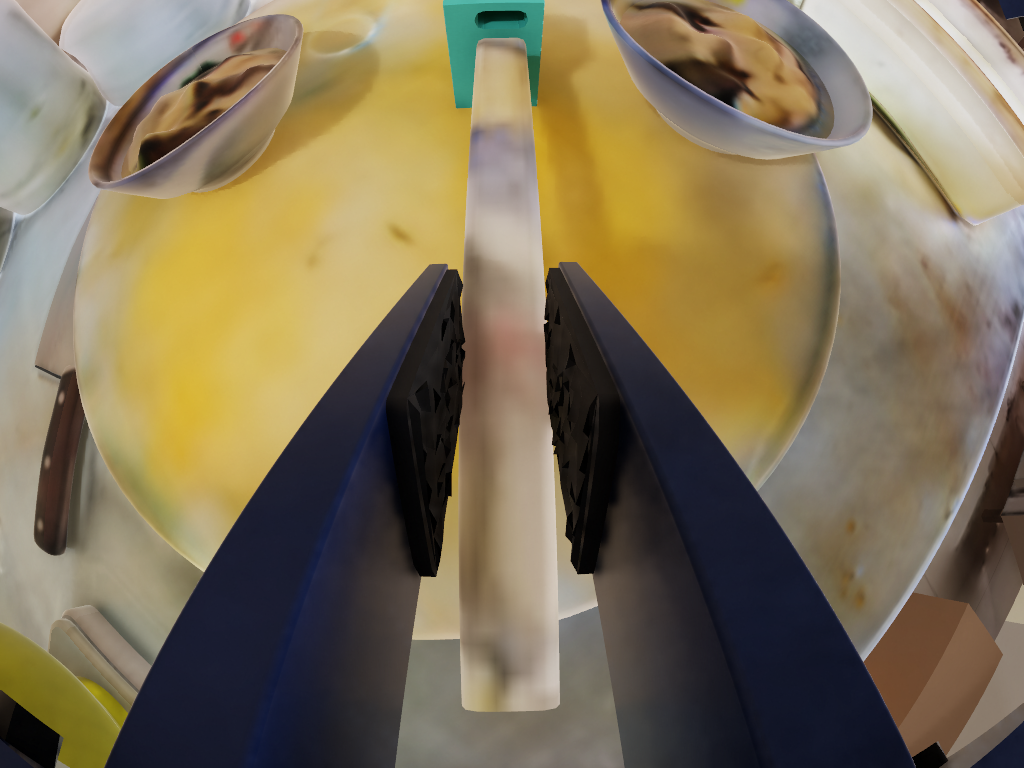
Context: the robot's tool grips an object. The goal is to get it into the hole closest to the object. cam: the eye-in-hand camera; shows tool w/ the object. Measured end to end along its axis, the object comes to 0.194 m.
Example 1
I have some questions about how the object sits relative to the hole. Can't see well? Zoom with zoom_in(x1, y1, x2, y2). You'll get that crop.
zoom_in(380, 0, 600, 220)
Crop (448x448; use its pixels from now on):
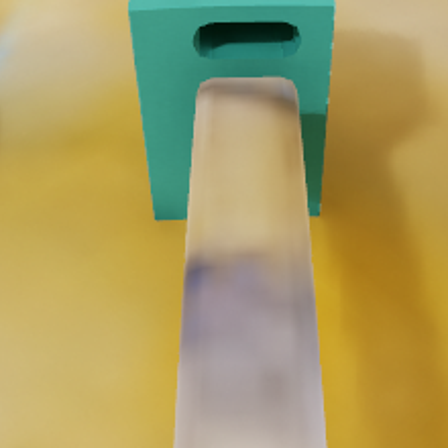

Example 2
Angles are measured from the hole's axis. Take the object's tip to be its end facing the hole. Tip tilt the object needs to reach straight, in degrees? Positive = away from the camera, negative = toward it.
-8°

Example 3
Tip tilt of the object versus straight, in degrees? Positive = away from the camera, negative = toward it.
+8°

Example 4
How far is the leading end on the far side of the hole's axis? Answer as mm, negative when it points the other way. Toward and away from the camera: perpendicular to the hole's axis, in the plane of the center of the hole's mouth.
+2.8

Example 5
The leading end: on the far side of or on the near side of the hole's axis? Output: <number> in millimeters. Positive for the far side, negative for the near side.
+2.8
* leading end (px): (247, 92)
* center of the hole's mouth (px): (247, 40)
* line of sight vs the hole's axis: 33°
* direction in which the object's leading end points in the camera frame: [-0.02, -0.94, 0.34]
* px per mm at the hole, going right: 5.3
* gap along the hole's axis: 14.6 mm
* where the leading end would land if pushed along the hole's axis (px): (245, 51)
